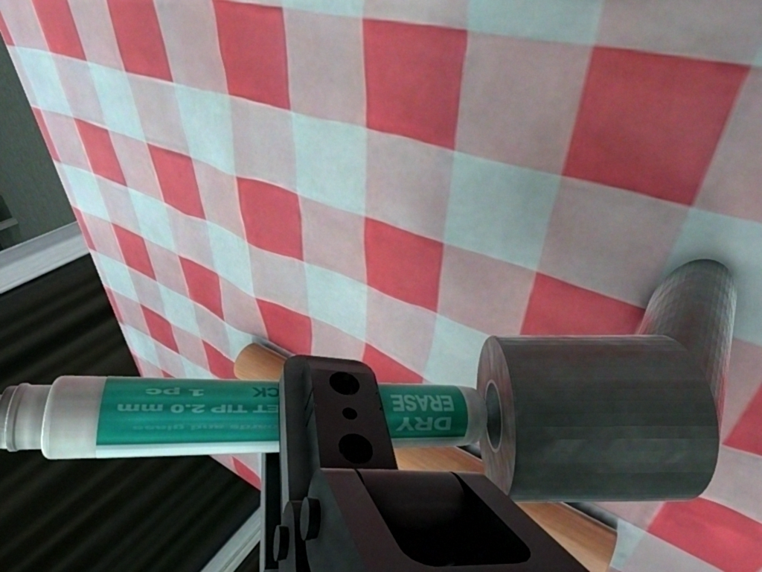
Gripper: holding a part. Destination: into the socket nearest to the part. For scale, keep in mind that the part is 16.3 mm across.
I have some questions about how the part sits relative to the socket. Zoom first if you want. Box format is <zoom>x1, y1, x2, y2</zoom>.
<zoom>350, 310, 560, 520</zoom>
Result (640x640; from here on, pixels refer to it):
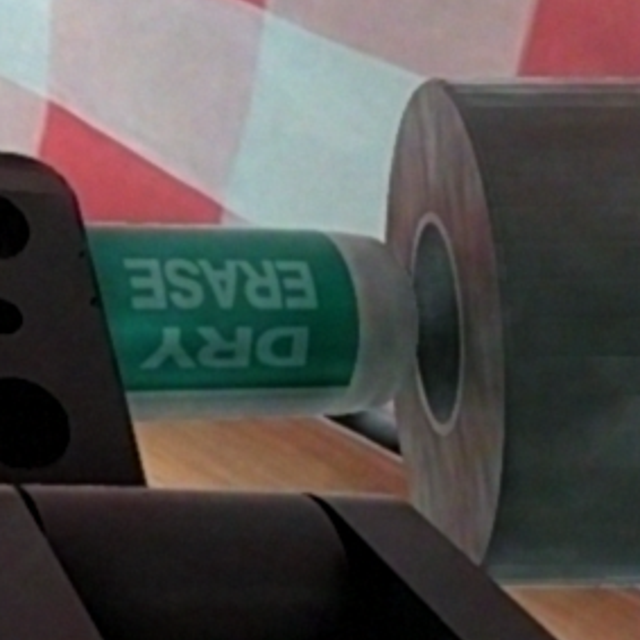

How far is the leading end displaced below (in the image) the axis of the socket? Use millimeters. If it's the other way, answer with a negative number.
0

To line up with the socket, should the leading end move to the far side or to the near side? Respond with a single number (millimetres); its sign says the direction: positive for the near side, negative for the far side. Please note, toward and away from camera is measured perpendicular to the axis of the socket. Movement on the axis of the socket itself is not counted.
5

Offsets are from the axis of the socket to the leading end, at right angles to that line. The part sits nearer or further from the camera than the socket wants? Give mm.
Further, 5 mm.

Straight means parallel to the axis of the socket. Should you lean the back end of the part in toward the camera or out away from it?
away
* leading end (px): (375, 320)
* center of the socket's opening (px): (434, 321)
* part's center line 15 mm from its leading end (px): (230, 320)
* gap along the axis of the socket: 4 mm
